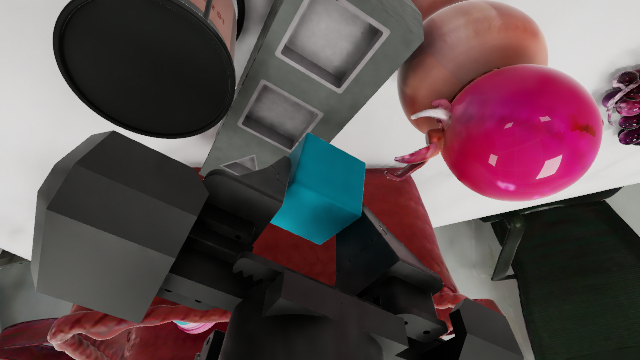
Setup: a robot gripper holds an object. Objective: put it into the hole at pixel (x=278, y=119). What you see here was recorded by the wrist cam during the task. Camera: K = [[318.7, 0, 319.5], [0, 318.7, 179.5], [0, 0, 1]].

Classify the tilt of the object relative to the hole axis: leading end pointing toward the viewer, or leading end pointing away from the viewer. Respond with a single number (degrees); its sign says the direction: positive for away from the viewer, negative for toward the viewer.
0
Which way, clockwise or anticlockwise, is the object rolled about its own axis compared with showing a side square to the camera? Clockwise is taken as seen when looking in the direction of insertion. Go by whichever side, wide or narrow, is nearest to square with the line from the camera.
Clockwise
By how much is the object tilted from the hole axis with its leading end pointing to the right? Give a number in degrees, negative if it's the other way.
0
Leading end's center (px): x=319, y=166
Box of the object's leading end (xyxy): [277, 128, 366, 196]
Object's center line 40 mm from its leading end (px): x=306, y=217
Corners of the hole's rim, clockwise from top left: x=264, y=81, x=319, y=114, x=289, y=151, x=241, y=124
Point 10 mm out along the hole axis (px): x=274, y=128
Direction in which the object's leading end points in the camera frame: [0.18, -0.73, 0.66]
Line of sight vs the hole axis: 41°
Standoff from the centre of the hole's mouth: 38.1 mm
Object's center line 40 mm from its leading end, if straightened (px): x=306, y=217
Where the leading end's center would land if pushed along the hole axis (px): x=329, y=128
